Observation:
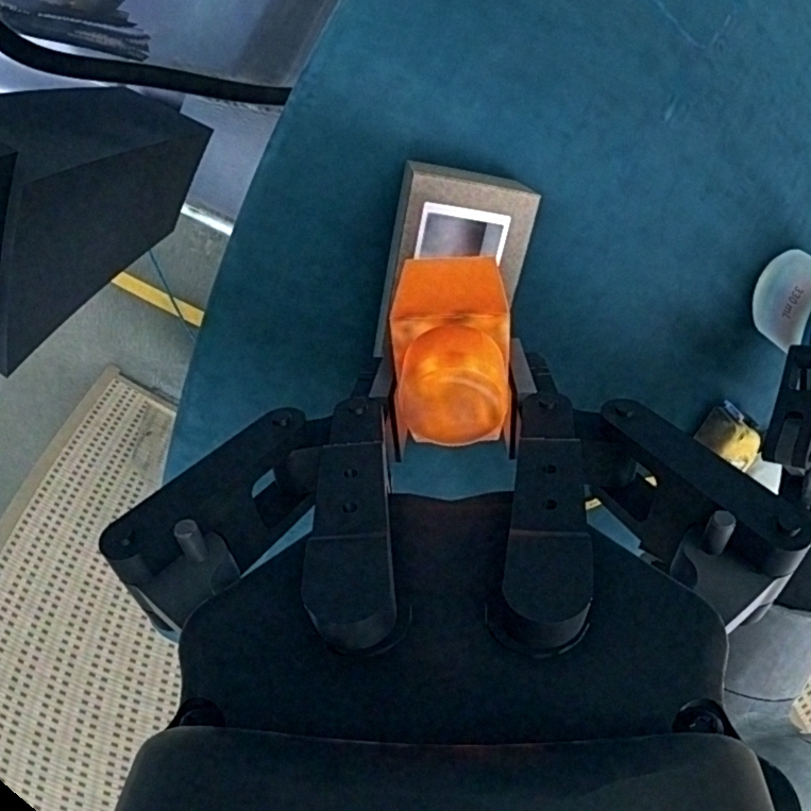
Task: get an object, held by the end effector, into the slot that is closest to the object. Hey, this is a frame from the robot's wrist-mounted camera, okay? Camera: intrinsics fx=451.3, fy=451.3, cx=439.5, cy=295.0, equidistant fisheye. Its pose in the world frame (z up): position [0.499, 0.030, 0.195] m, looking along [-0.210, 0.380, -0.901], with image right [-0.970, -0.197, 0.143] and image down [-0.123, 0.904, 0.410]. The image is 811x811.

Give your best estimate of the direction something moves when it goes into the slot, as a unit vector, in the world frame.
[0.00, 0.00, -1.00]
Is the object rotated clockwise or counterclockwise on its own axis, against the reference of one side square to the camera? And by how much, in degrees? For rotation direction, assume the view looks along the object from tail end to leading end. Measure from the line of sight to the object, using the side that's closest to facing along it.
counterclockwise, 2°
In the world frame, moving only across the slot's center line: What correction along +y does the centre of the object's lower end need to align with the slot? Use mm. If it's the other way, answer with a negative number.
-6
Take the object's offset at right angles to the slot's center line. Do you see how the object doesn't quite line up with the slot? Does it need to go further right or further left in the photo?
It needs to go further right.
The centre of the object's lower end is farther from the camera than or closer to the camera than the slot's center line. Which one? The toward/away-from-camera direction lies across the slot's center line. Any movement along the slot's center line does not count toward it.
farther
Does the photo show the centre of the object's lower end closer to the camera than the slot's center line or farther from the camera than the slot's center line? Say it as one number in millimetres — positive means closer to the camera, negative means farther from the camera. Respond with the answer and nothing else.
-5
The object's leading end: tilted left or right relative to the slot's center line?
right
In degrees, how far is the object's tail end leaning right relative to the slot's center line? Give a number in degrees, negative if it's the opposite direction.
-9
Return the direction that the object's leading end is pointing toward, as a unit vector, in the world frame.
[-0.16, -0.04, -0.99]
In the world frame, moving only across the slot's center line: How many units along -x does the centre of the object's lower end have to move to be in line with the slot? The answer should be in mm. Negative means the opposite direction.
2
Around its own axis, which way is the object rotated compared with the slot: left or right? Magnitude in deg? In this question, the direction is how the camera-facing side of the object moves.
left, 14°
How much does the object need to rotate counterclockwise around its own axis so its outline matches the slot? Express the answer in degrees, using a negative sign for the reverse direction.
-14
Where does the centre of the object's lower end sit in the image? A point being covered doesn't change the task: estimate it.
(454, 338)
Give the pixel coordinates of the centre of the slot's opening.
(450, 292)
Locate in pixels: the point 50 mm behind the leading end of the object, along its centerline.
(453, 435)
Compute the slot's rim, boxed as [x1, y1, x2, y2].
[400, 211, 504, 361]
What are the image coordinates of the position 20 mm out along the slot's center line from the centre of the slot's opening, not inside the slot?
(459, 315)
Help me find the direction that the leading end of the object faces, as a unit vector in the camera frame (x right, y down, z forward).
[0.03, -0.42, 0.91]
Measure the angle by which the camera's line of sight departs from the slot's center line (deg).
26°
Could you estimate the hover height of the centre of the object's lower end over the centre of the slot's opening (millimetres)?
27 mm
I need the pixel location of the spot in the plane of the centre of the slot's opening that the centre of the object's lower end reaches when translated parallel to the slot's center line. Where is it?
(442, 306)
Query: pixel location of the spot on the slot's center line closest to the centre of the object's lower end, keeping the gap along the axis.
(462, 323)
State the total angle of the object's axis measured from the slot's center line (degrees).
10°
